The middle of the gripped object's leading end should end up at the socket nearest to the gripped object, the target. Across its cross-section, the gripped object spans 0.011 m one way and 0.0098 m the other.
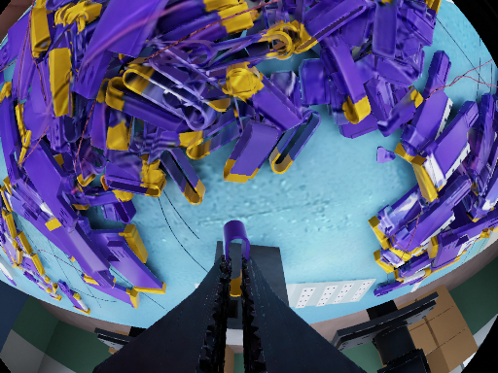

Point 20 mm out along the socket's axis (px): (232, 291)
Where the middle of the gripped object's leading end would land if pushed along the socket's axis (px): (231, 304)

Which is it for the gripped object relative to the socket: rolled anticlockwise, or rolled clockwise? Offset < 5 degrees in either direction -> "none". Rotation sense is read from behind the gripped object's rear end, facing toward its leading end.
Anticlockwise

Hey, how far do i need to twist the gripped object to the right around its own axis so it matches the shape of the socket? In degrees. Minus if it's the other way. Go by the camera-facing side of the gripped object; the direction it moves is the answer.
-9
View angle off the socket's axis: 27 degrees

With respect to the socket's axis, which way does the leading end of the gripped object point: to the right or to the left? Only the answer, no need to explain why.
Right

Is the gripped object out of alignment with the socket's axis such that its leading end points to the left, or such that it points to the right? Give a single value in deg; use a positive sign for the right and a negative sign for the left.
7
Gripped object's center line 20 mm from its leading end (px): (235, 262)
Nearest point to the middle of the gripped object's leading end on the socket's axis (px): (231, 292)
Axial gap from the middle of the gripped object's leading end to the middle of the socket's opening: 18.8 mm
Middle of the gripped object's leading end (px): (235, 288)

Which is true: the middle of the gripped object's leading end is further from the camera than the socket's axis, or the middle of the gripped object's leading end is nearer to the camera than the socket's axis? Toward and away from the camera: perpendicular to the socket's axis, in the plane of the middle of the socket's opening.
Further

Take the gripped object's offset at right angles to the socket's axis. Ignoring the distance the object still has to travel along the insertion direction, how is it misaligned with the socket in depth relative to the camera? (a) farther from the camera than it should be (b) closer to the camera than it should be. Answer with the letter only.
a
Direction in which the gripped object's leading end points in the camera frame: [-0.05, 0.90, 0.43]

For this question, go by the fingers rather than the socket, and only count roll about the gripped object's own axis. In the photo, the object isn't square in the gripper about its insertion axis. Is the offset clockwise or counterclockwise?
Counterclockwise

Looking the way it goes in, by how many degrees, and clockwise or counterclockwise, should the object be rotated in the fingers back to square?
It should be rotated 9° clockwise back to square.
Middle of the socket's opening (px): (228, 308)
